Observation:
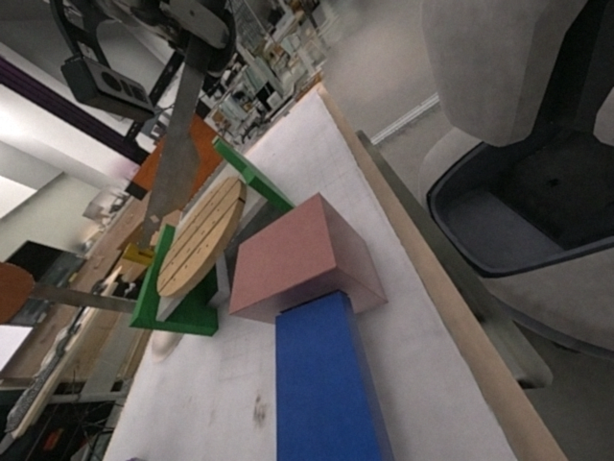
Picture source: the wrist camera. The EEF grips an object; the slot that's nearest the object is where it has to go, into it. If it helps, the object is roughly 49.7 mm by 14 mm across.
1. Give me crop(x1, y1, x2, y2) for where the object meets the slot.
crop(180, 220, 410, 450)
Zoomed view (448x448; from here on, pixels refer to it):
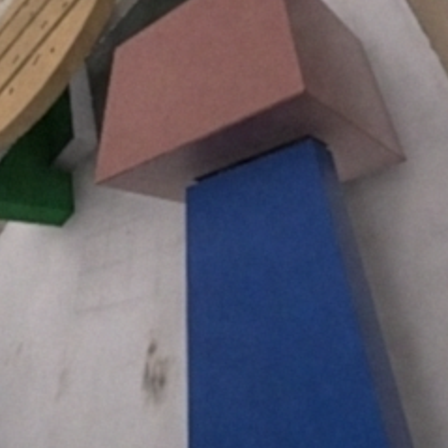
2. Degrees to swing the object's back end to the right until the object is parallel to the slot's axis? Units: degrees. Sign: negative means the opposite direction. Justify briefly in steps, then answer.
Leading end at [255, 169]
50 mm back along its center line: [283, 378]
If it were straight, that would be at [279, 378]
The difference has a component of 3.9 px to the right
At about 4.14 px/mm, that's 3.9 / 4.14 = 0.9 mm
Its back end leans asin(0.9 / 50) = 1° that way, so its leading end points to the left
Answer: -1
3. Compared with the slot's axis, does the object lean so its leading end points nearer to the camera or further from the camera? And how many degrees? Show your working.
If it were straight, the object would be seen about 71° from end-on
It's seen about 71° from end-on
Its back end leans 71 - 71 = 0°
Answer: 0°
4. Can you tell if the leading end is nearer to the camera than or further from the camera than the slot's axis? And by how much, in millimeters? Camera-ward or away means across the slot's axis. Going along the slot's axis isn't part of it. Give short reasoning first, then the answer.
Leading end at [255, 169], slot at [257, 163]
Gap along the axis ≈ 4.3 mm
Pushed straight in, it lands at [253, 156]
Its miss has a component of 7.1 px nearer to the camera
Scale that way ≈ 1.05 px/mm
Offset = 7.1 / 1.05 = 6.8 mm
Answer: 6.8 mm nearer
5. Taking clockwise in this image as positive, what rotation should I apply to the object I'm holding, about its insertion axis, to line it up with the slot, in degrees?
-3°
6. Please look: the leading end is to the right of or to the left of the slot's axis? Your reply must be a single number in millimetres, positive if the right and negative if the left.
-1.0
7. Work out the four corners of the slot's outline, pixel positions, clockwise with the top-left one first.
[190, 179], [308, 133], [330, 145], [217, 186]
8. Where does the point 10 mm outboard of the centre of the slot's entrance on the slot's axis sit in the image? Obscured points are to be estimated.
[261, 193]
